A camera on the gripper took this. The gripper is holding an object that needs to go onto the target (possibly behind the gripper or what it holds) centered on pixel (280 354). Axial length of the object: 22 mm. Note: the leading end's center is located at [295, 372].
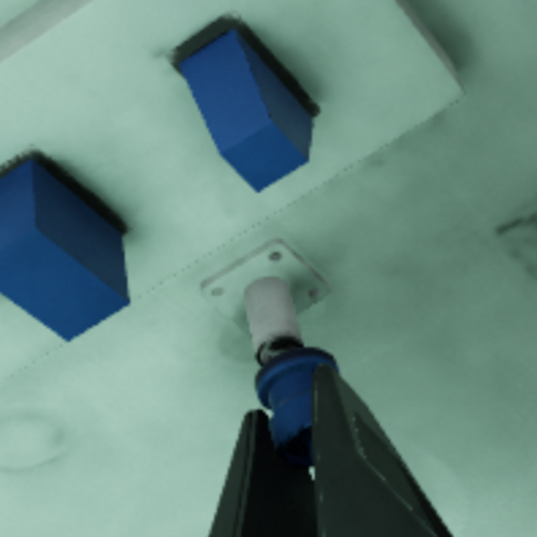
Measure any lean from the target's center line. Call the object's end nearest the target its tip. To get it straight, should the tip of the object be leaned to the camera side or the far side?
Lean it 4° to the far side.
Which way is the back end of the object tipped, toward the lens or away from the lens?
Away from the lens
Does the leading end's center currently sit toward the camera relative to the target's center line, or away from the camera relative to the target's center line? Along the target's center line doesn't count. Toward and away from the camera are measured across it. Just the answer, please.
away
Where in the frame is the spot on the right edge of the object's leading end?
[336, 360]
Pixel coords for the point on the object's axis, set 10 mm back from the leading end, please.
[309, 420]
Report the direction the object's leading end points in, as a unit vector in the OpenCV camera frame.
[-0.28, -0.70, 0.66]
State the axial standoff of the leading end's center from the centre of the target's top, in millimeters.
3.2 mm
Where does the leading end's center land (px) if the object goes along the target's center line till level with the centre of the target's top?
[291, 358]
